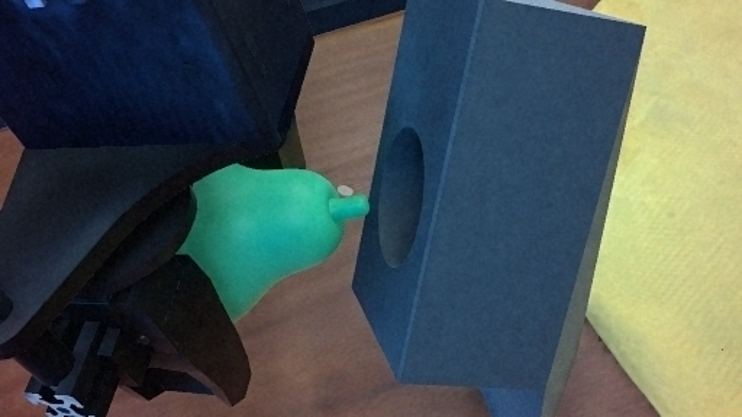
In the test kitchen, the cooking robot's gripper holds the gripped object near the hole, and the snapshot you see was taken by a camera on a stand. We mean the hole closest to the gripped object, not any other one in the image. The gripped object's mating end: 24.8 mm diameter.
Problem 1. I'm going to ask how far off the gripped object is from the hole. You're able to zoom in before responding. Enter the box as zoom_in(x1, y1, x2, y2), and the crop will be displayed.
zoom_in(150, 20, 490, 360)
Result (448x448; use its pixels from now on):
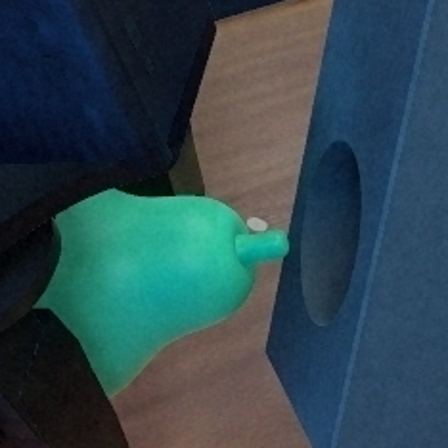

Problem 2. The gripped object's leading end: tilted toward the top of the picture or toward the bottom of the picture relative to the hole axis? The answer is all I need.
Up

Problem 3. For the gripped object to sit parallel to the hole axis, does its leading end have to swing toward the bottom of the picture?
Yes

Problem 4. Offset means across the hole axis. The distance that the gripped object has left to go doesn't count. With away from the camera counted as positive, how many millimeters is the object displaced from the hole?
11.1 mm

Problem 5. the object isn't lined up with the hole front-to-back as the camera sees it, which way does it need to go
forward, toward the camera

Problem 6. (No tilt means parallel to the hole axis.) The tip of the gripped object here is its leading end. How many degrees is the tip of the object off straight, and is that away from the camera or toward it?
33°, toward the camera

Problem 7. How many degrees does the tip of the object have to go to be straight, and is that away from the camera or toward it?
33°, away from the camera

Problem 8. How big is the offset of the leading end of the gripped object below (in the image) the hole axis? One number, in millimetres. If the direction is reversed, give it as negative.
2.2

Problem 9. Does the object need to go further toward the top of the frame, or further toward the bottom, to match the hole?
Further toward the top
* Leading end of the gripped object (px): (286, 242)
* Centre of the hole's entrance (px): (328, 232)
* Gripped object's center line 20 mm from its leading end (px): (167, 266)
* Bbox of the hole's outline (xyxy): [300, 139, 361, 325]
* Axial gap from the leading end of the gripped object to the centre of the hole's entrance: 3.2 mm
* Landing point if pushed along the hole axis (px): (305, 244)
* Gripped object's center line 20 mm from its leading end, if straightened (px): (157, 228)
